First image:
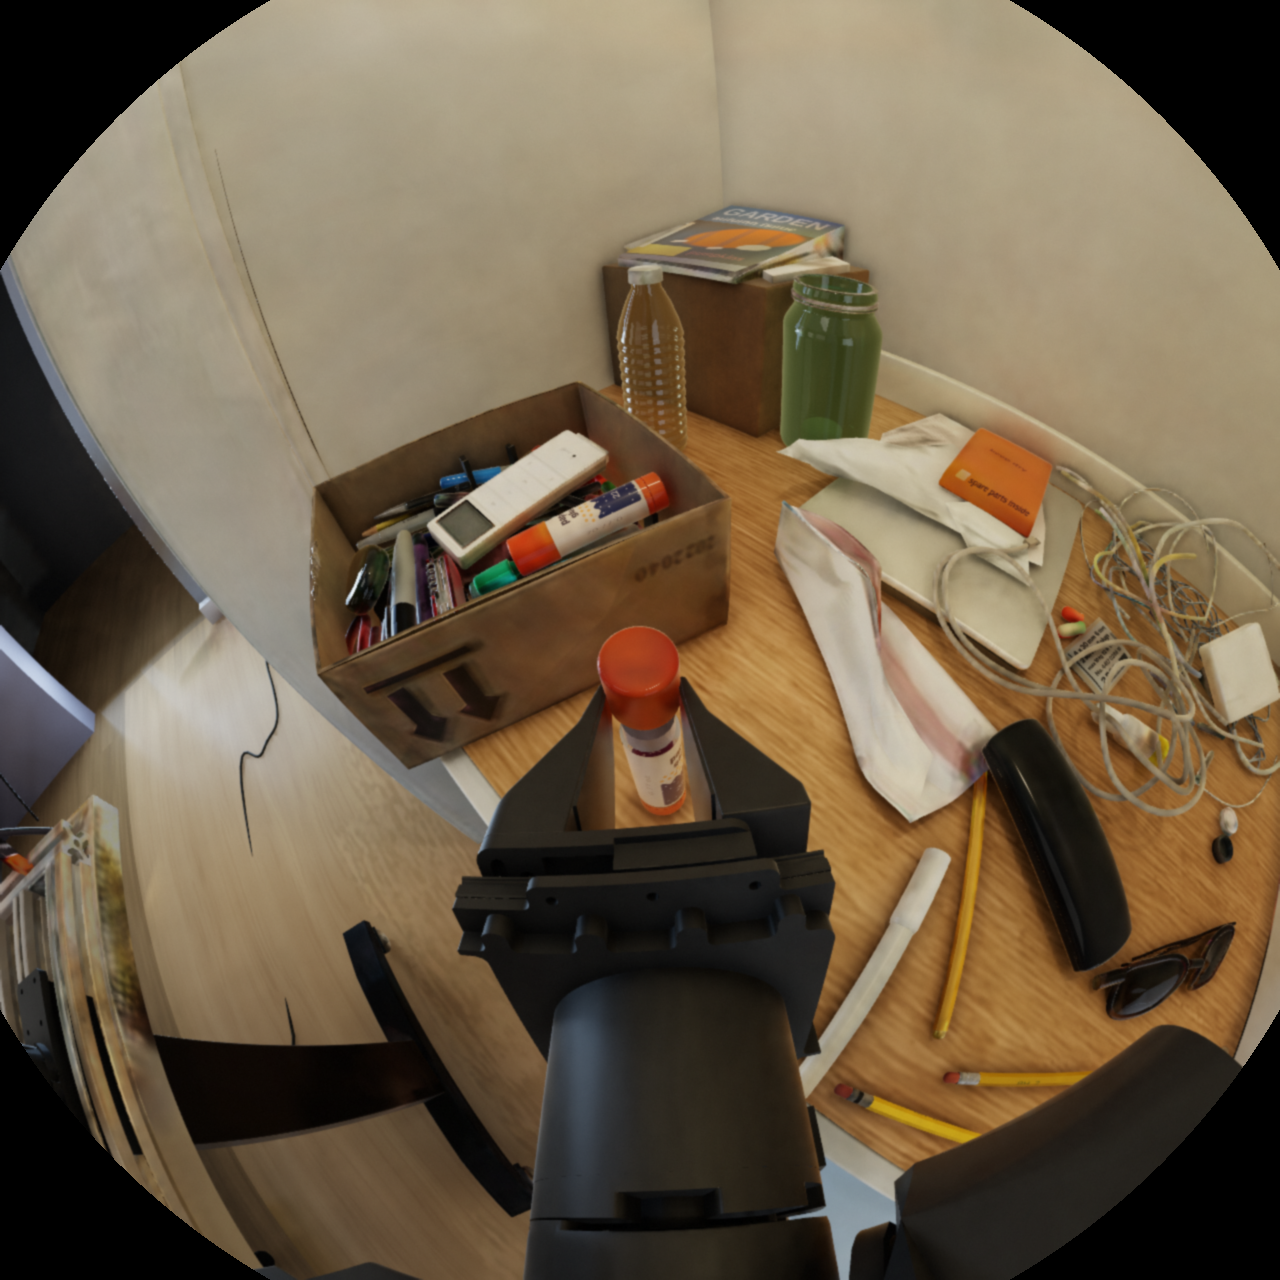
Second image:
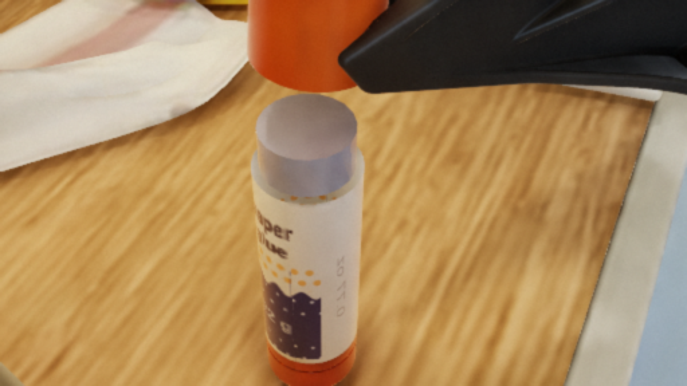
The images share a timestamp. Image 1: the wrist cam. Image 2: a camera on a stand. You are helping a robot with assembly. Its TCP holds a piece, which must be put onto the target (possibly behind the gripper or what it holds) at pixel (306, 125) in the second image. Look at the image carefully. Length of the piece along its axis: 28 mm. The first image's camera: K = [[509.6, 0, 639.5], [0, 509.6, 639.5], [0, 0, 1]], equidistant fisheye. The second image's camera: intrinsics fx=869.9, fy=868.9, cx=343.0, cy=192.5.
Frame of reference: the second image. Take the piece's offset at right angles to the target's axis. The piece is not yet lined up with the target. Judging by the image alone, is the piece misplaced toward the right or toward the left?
Toward the right
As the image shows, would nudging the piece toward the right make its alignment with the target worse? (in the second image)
Yes
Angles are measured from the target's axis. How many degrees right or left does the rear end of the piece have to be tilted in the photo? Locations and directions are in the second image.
5° left.
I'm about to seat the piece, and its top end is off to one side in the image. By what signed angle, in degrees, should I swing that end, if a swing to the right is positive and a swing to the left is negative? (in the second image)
-5°
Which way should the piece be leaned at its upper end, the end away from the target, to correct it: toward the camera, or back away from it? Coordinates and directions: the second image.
Toward the camera
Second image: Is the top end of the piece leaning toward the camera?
No
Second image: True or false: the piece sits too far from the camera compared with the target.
True
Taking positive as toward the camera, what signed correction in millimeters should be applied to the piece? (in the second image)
+1 mm
